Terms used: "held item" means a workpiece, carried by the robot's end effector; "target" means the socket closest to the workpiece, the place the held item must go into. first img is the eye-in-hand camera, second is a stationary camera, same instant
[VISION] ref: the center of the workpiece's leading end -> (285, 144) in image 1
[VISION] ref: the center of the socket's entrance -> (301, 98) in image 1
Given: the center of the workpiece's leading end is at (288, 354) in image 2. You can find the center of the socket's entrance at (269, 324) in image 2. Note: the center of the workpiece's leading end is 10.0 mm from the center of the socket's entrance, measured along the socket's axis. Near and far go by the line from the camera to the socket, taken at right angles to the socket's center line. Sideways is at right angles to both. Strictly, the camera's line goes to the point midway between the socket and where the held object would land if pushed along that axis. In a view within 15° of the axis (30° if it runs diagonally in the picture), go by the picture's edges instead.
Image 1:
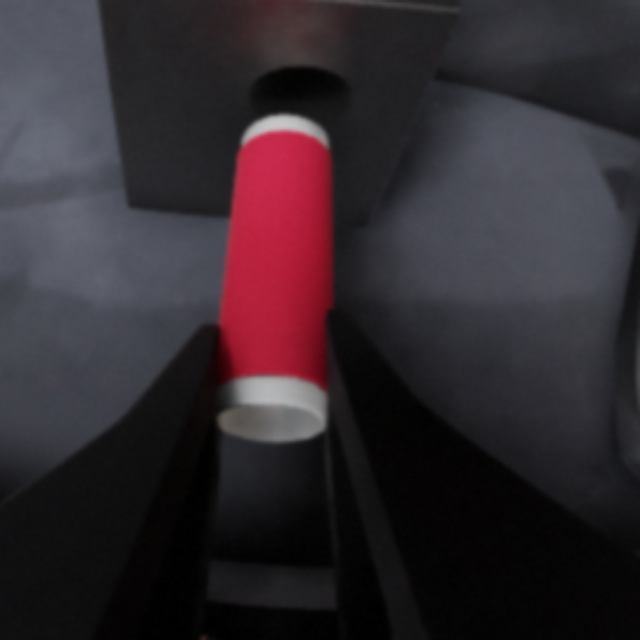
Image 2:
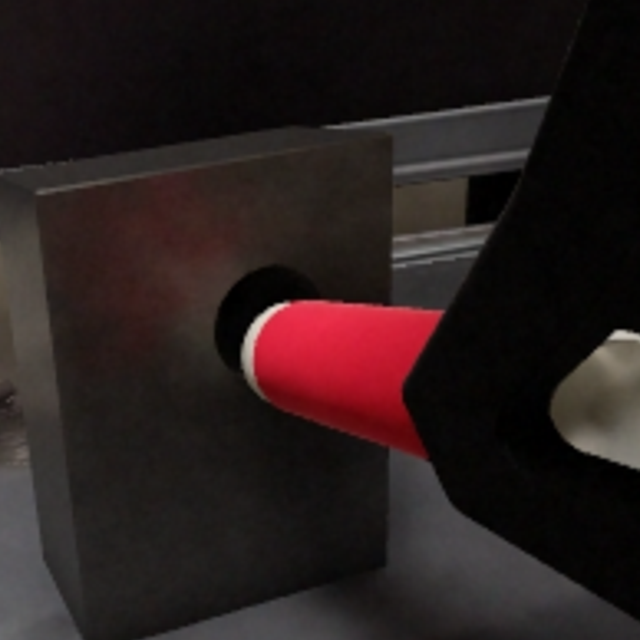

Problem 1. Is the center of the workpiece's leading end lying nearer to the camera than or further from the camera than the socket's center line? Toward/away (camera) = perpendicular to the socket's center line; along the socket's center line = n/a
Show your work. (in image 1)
Image 1: leading end at (285, 144), socket at (301, 98)
Image 2: leading end at (288, 354), socket at (269, 324)
Let g be the gap along the axis, d the offset away from image 1's camera, and s the offset to the right in image 1
s ≈ -2.7 mm
In image 1 it looks 9.0 mm out along the axis: 0.81 g + 0.59 d + 0.01 s = 9.0
In image 2 it looks 3.0 mm across the axis (down is positive): 0.77 d - 0.63 s = 3.0
Solving: g = 9.9 mm, d = 1.7 mm
=> further
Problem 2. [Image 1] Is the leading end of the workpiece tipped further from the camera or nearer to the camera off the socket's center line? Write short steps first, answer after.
If it were straight, the workpiece would be seen about 58° from end-on
It's seen about 46° from end-on
Its rear end leans 58 - 46 = 12° nearer to the camera, so its leading end points further from the camera
=> further
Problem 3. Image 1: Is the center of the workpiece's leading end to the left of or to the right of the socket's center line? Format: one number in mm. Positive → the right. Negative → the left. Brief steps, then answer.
Leading end at (285, 144), socket at (301, 98)
Gap along the axis ≈ 10.0 mm
Pushed straight in, it lands at (287, 102)
Its miss has a component of 13.4 px to the left
Scale that way ≈ 4.99 px/mm
Offset = 13.4 / 4.99 = 2.7 mm
=> -2.7
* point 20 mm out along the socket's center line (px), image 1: (298, 185)
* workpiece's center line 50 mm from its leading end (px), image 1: (273, 380)
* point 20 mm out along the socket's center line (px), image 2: (340, 358)
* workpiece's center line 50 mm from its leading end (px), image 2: (549, 408)
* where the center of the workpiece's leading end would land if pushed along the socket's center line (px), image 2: (256, 337)
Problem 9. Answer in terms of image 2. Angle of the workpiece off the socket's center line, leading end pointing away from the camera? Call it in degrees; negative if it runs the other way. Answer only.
7
